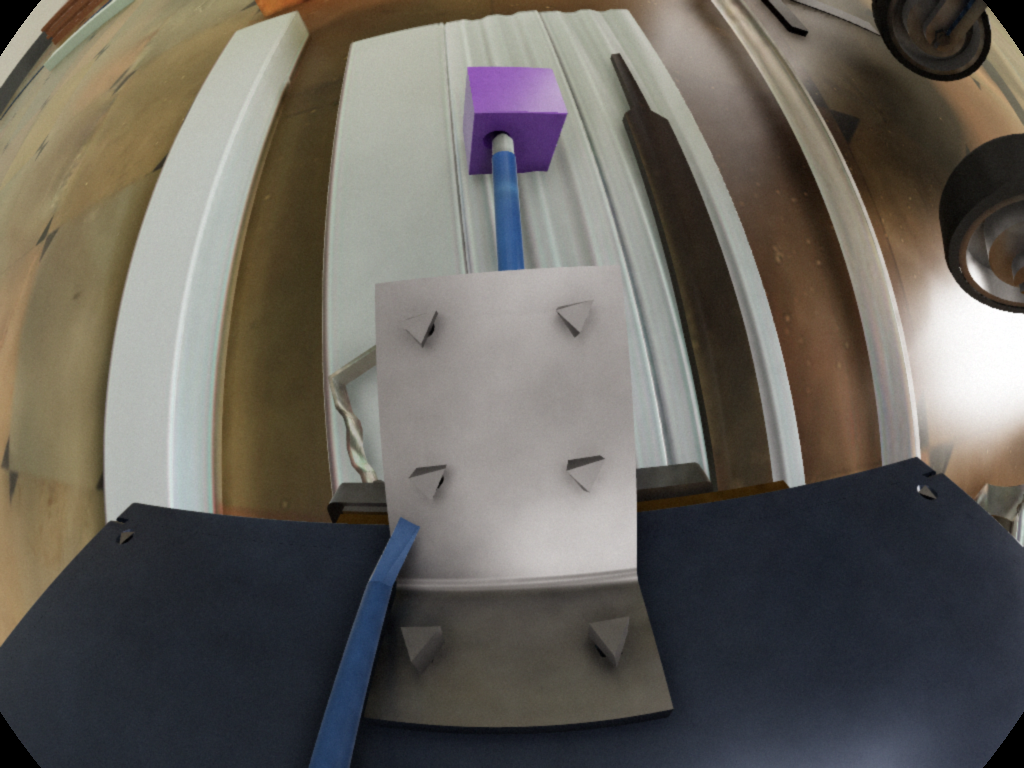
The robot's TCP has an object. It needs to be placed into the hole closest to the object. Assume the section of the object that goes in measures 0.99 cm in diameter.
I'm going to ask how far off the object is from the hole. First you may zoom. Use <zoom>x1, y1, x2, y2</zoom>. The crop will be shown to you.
<zoom>440, 110, 540, 210</zoom>
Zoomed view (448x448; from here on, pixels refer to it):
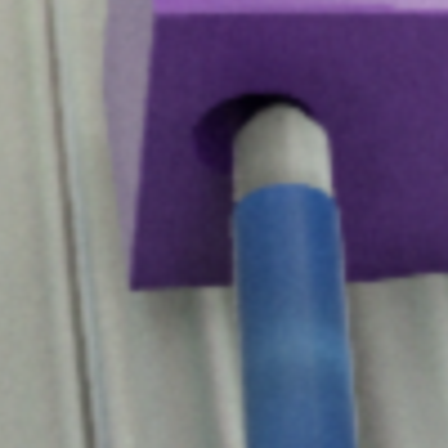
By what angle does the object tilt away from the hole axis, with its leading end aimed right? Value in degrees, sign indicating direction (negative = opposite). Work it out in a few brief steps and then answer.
Leading end at (278, 121)
30 mm back along its center line: (296, 370)
If it were straight, that would be at (325, 355)
The difference has a component of 31.2 px left
At about 11.29 px/mm, that's 31.2 / 11.29 = 2.8 mm
Its back end leans asin(2.8 / 30) = 5° that way, so its leading end points right
=> +5
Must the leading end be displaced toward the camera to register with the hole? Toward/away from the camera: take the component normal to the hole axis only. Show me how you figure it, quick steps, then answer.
Leading end at (278, 121), hole at (255, 135)
Gap along the axis ≈ 2.5 mm
Pushed straight in, it lands at (275, 103)
Its miss has a component of 28.1 px toward the camera
Scale that way ≈ 6.69 px/mm
Offset = 28.1 / 6.69 = 4.2 mm
=> no
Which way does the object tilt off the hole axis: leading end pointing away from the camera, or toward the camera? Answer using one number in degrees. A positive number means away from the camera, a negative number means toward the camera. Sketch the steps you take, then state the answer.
Leading end at (278, 121)
30 mm back along its center line: (296, 370)
If it were straight, that would be at (325, 355)
The difference has a component of 11.0 px away from the camera
At about 6.44 px/mm, that's 11.0 / 6.44 = 1.7 mm
Its back end leans asin(1.7 / 30) = 3° that way, so its leading end points toward the camera
=> -3
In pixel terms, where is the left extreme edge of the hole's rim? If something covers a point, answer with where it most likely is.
(191, 147)
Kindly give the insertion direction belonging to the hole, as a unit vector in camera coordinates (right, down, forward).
[-0.15, -0.97, 0.17]
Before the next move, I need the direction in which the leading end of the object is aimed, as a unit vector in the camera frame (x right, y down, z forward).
[-0.06, -0.99, 0.11]
